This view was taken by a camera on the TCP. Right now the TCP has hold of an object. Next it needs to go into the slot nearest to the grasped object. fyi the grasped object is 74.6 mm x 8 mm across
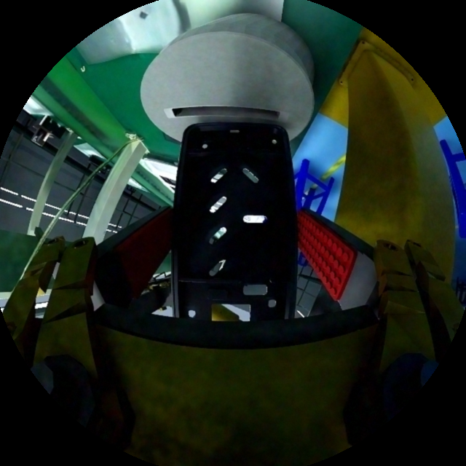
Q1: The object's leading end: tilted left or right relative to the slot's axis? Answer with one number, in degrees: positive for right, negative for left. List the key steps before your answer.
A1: Leading end at [235, 124]
50 mm back along its center line: [235, 186]
If it were straight, that would be at [228, 186]
The difference has a component of 6.6 px right
At about 1.63 px/mm, that's 6.6 / 1.63 = 4.0 mm
Its rear end leans asin(4.0 / 50) = 5° that way, so its leading end points left
Answer: -5
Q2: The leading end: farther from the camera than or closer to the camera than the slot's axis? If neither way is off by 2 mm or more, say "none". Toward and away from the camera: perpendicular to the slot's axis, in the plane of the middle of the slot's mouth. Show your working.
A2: Leading end at [235, 124], slot at [224, 111]
Gap along the axis ≈ 4.9 mm
Pushed straight in, it lands at [236, 120]
Its miss has a component of 7.7 px farther from the camera
Scale that way ≈ 0.89 px/mm
Offset = 7.7 / 0.89 = 8.7 mm
Answer: farther
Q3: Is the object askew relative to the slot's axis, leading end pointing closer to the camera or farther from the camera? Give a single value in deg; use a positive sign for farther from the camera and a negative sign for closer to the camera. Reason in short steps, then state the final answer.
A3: Leading end at [235, 124]
50 mm back along its center line: [235, 186]
If it were straight, that would be at [228, 186]
The difference has a component of 0.8 px closer to the camera
At about 0.56 px/mm, that's 0.8 / 0.56 = 1.4 mm
Its rear end leans asin(1.4 / 50) = 2° that way, so its leading end points farther from the camera
Answer: 2
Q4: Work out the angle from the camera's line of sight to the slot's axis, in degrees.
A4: 45
